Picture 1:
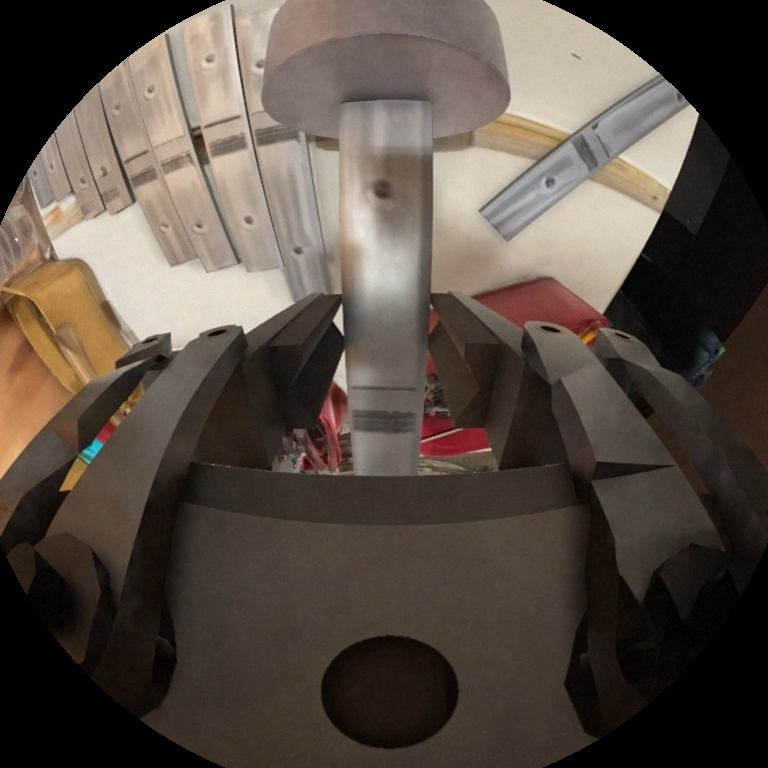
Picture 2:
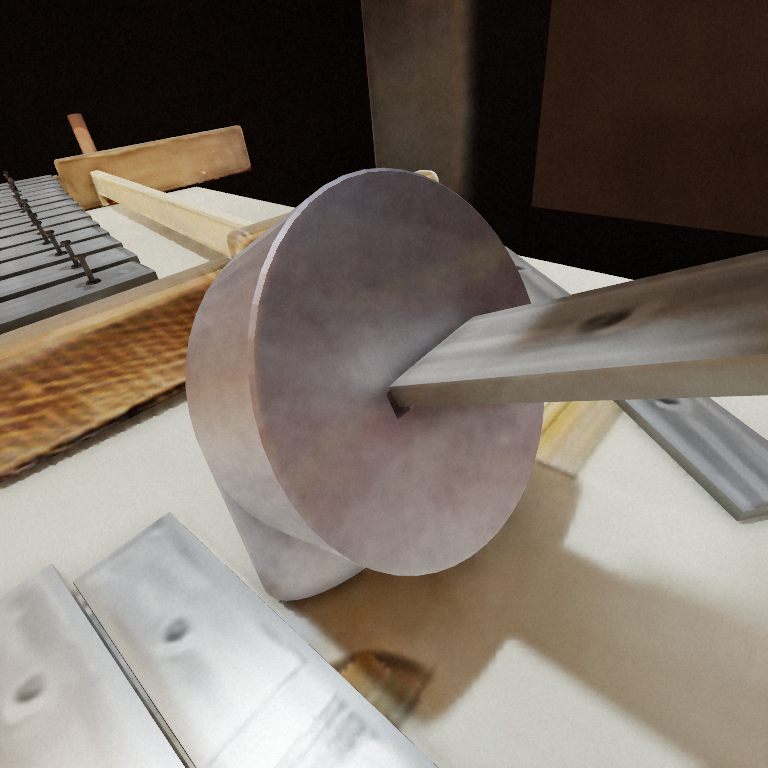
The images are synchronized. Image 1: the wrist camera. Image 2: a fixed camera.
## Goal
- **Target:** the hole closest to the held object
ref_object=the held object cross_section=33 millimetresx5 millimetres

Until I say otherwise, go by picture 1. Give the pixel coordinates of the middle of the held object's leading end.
(385, 103)
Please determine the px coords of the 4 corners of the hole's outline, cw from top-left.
(338, 101), (433, 101), (431, 108), (340, 109)
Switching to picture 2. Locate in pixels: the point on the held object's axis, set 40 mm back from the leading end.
(628, 328)
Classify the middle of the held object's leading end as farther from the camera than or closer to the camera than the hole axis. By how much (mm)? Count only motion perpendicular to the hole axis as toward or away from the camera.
Closer, 1 mm
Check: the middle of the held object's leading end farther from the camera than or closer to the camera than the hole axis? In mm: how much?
Closer, 1 mm
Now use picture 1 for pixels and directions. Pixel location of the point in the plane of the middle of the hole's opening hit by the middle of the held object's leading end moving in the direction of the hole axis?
(385, 100)
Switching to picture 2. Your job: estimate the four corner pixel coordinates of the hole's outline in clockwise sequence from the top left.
(384, 392), (475, 324), (484, 348), (397, 419)
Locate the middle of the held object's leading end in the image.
(439, 356)
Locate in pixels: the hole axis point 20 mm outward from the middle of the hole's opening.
(515, 357)
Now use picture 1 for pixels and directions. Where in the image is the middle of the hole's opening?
(386, 103)
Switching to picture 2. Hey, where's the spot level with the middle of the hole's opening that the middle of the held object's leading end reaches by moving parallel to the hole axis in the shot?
(435, 357)
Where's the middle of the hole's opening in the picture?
(440, 367)
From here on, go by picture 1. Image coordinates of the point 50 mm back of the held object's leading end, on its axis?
(386, 223)
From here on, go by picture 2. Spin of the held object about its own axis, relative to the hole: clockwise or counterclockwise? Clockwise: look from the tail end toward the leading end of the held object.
Counterclockwise
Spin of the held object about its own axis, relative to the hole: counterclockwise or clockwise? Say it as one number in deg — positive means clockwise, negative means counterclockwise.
-3
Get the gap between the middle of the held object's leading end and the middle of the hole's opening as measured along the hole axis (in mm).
1 mm
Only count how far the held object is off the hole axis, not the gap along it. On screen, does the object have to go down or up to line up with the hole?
Down
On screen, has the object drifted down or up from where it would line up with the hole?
Up
